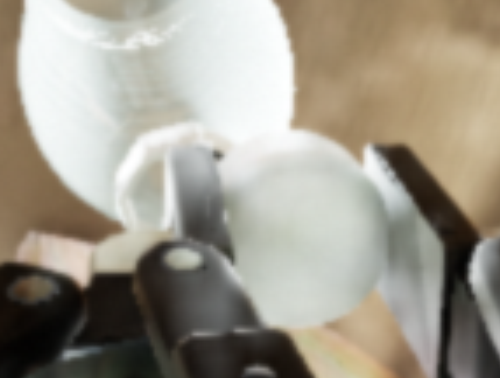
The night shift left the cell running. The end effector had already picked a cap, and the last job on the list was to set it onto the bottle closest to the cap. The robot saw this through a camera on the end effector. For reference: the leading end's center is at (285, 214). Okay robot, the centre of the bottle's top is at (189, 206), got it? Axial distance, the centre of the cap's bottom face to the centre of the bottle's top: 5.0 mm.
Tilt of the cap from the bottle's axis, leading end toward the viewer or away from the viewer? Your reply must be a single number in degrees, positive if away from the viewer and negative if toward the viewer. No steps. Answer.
9
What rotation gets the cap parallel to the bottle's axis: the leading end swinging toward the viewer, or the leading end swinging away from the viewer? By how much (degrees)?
Toward, 9°
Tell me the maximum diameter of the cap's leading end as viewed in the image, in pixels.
177 px
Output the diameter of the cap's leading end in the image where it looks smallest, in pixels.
167 px
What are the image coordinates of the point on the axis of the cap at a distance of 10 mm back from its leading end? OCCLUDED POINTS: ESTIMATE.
(297, 238)
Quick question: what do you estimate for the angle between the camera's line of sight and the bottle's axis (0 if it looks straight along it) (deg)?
31°
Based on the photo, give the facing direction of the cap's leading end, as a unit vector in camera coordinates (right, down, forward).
[-0.01, -0.15, 0.99]
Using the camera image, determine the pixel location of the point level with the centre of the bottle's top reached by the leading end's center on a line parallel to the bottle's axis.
(279, 199)
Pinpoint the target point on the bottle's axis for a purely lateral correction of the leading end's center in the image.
(192, 222)
